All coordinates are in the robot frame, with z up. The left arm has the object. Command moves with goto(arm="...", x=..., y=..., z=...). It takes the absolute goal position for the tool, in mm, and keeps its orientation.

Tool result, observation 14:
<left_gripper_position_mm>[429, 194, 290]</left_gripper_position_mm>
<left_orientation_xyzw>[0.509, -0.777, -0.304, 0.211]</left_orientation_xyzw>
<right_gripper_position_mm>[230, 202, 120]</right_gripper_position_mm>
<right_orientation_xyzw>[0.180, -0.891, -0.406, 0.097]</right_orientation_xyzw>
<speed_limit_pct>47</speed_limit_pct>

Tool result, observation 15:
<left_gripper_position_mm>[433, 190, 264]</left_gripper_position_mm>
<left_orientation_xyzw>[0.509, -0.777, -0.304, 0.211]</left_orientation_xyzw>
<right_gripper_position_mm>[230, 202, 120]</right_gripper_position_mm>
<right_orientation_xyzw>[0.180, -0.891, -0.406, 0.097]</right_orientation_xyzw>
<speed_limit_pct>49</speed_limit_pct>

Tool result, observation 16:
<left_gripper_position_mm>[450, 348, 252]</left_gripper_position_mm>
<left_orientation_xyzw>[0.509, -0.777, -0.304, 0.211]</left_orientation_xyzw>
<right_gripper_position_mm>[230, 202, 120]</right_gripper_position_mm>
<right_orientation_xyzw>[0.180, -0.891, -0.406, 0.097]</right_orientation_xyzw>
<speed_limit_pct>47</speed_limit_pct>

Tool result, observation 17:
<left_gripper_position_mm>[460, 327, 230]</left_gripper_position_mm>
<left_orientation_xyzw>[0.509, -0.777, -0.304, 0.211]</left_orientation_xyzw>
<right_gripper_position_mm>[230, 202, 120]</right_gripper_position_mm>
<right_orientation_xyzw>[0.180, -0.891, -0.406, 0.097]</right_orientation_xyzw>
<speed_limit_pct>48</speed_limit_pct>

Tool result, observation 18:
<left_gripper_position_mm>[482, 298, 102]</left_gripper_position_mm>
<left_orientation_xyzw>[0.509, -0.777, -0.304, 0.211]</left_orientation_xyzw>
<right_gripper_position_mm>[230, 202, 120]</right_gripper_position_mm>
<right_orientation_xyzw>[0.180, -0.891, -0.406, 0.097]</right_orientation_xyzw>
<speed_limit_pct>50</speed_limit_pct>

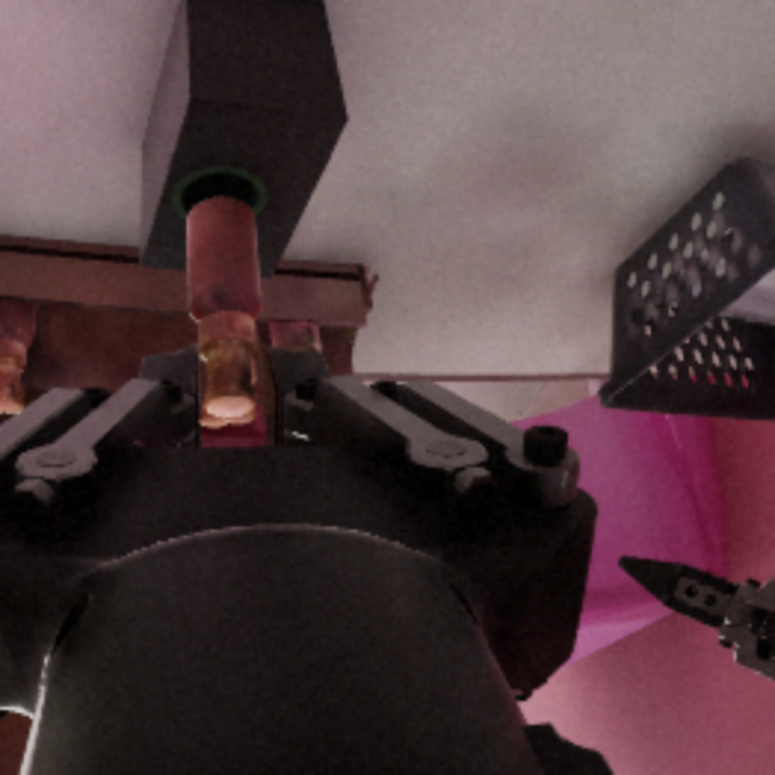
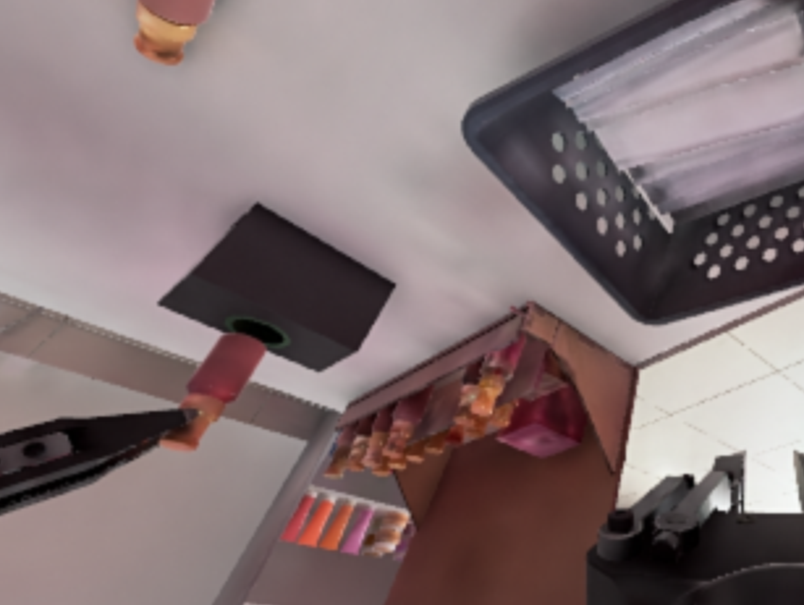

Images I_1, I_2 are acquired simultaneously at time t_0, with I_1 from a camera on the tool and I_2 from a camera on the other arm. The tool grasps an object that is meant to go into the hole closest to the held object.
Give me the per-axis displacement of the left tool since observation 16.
[32, -50, -150]

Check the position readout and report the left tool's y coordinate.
298
